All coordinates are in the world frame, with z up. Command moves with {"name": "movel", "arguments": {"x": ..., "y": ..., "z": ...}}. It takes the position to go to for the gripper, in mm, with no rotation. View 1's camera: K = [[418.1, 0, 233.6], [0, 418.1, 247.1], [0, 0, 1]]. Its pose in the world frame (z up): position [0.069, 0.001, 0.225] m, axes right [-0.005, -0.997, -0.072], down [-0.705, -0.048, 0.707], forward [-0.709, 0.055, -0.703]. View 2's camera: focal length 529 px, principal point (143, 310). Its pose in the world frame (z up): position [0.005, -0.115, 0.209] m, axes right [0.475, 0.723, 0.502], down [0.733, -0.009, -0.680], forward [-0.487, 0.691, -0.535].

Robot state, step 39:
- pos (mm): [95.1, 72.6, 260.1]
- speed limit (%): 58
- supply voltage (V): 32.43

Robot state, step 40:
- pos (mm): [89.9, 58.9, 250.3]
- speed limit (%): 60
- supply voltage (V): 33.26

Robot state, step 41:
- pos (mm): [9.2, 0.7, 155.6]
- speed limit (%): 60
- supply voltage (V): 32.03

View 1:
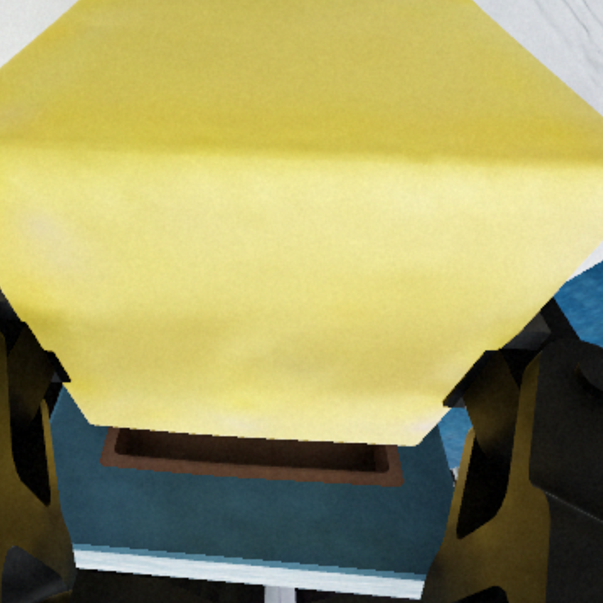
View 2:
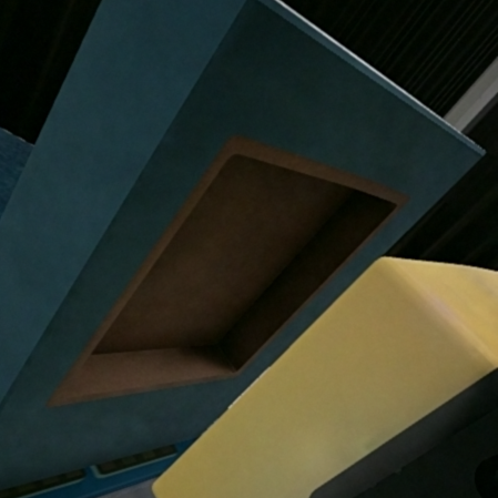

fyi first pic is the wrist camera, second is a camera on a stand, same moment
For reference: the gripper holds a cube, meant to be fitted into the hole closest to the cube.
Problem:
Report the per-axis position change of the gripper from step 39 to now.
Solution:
[-85.9, -71.9, -104.5]

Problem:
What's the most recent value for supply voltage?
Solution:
32.03 V

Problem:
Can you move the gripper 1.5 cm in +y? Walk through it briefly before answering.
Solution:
Now at [9.2, 0.7, 155.6]
Move by [0.0, 15.0, 0.0]
x: 9.2 + 0.0 = 9.2
y: 0.7 + 15.0 = 15.7
z: 155.6 + 0.0 = 155.6
Final answer: {"name": "movel", "arguments": {"x": 9.2, "y": 15.7, "z": 155.6}}
